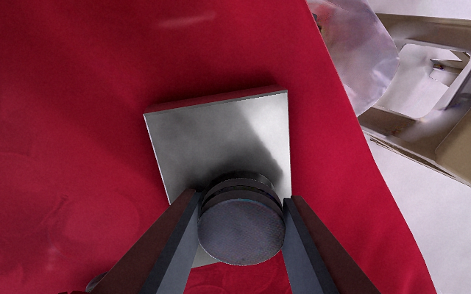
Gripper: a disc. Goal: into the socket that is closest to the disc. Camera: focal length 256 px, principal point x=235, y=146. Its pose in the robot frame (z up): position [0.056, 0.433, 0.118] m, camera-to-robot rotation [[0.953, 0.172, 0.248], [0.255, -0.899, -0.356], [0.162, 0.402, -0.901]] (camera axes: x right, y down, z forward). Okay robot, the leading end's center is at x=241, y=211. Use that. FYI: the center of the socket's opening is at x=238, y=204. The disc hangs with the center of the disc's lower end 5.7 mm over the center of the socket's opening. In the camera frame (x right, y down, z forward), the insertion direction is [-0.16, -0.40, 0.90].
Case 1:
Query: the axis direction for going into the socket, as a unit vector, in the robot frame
[0.00, 0.00, -1.00]

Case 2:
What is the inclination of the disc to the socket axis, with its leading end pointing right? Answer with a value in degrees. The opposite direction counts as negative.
12

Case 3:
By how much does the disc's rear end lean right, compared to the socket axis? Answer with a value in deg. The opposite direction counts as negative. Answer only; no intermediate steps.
-12

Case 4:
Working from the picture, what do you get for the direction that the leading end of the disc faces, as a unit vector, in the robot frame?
[0.19, 0.09, -0.98]
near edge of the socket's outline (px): x=228, y=171
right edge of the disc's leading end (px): x=282, y=205
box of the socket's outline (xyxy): [198, 169, 276, 235]
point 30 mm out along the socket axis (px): x=254, y=260
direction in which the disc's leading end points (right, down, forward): [0.05, -0.44, 0.89]
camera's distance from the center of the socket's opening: 11.3 cm
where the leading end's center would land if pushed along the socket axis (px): x=239, y=203
